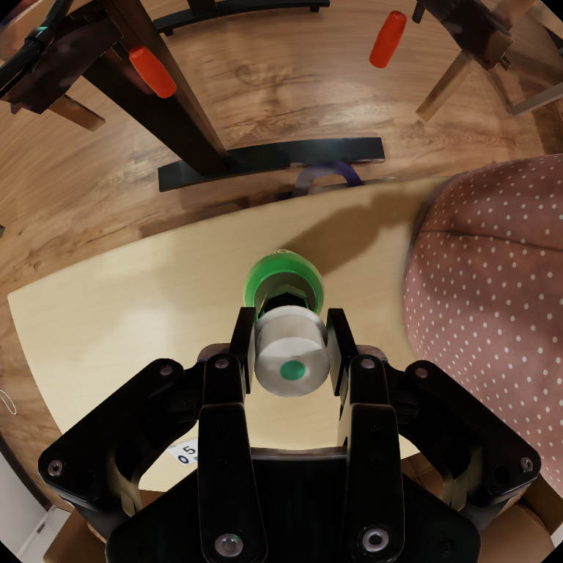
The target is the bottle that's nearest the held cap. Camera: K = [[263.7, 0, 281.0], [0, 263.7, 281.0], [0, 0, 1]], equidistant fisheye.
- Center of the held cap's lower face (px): (289, 340)
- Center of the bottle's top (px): (286, 317)
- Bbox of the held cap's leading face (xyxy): [250, 304, 327, 370]
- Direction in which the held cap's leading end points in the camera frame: [-0.04, -0.31, 0.95]
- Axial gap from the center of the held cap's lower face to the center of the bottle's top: 14.6 mm
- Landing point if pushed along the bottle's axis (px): (288, 330)
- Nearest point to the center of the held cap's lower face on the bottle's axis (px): (287, 326)

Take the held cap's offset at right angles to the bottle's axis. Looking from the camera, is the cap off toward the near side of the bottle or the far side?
Far side

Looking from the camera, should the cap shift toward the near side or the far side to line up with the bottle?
Near side

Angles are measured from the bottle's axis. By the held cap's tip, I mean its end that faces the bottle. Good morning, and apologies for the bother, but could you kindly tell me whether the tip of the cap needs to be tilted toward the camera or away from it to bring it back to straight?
Away
